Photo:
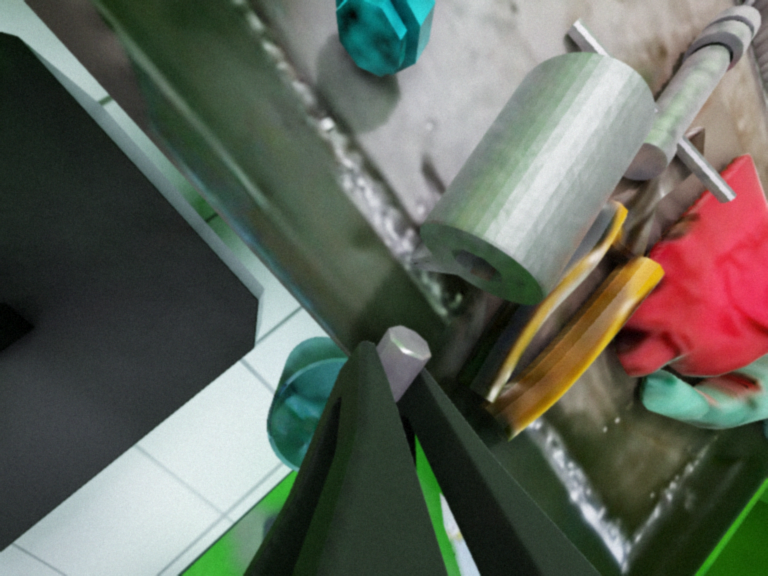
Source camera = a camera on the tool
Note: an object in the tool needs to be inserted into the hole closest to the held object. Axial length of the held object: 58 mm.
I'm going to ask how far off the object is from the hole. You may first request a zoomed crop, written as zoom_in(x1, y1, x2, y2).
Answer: zoom_in(360, 160, 600, 400)
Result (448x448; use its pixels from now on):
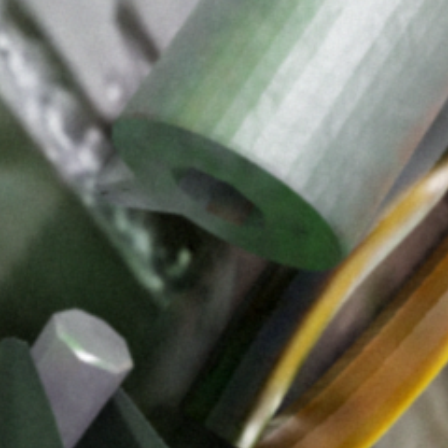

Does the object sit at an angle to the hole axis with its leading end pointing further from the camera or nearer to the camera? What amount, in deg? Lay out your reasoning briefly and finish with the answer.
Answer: If it were straight, the object would be seen about 89° from end-on
It's seen about 116° from end-on
Its back end leans 116 - 89 = 27° further from the camera, so its leading end points nearer to the camera
Answer: 27 deg nearer

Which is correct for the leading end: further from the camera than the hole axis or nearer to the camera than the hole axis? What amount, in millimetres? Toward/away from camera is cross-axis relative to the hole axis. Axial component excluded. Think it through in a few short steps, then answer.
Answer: Leading end at (95,335), hole at (217,198)
Gap along the axis ≈ 24.5 mm
Pushed straight in, it lands at (197,184)
Its miss has a component of 1.4 px nearer to the camera
Scale that way ≈ 2.34 px/mm
Offset = 1.4 / 2.34 = 0.6 mm
Answer: 0.6 mm nearer

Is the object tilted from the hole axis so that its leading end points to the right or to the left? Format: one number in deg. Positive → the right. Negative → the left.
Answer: +1

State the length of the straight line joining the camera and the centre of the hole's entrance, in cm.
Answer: 8.2 cm

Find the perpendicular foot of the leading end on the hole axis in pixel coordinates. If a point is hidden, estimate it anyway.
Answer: (116,350)

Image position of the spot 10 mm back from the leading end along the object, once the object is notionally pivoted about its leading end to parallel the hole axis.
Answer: (52,400)

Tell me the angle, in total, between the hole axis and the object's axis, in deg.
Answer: 26
